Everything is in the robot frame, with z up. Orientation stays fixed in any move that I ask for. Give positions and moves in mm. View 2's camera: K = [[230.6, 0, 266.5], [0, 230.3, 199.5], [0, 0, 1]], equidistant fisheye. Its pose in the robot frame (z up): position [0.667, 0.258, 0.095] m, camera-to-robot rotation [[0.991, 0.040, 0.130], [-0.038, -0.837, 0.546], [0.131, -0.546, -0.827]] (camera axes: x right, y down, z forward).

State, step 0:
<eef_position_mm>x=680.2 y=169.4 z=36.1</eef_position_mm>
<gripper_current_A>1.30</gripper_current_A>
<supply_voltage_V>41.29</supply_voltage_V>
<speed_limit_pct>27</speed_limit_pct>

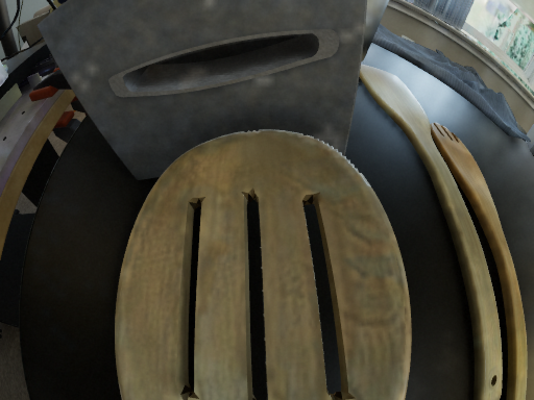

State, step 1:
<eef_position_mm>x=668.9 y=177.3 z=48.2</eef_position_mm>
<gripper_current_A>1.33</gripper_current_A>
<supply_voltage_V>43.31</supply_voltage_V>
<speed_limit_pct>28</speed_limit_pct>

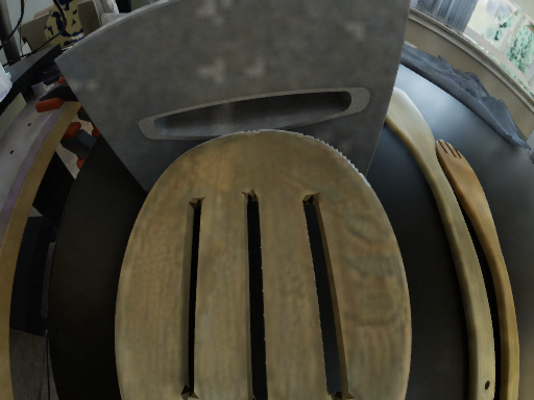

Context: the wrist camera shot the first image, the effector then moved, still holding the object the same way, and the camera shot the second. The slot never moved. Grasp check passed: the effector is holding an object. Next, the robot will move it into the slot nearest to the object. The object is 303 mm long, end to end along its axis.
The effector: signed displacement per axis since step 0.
x=-11.3 y=7.9 z=12.1
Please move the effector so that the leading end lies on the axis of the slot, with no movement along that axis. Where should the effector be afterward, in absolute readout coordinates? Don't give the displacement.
x=668.2 y=177.3 z=54.0
